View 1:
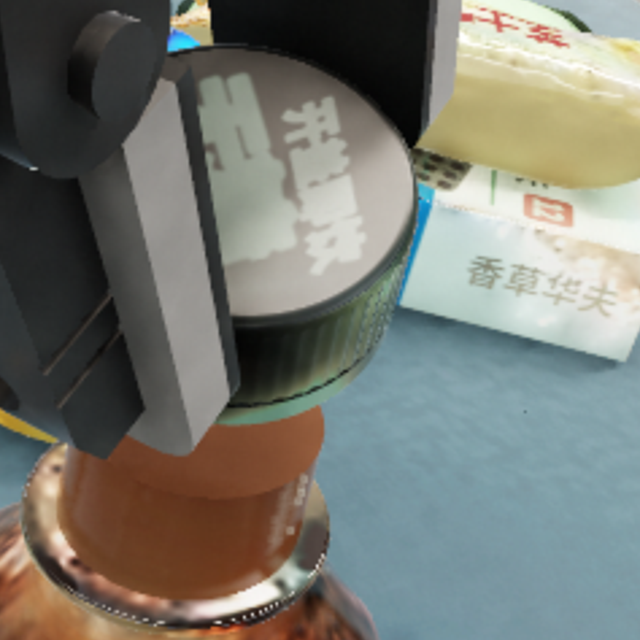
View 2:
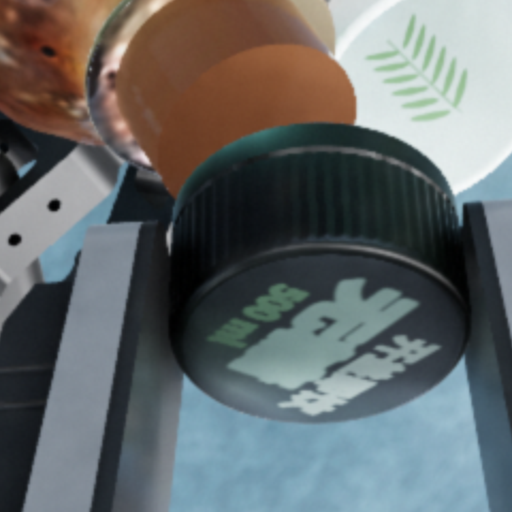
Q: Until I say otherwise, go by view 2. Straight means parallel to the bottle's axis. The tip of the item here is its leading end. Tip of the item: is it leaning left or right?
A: Right.
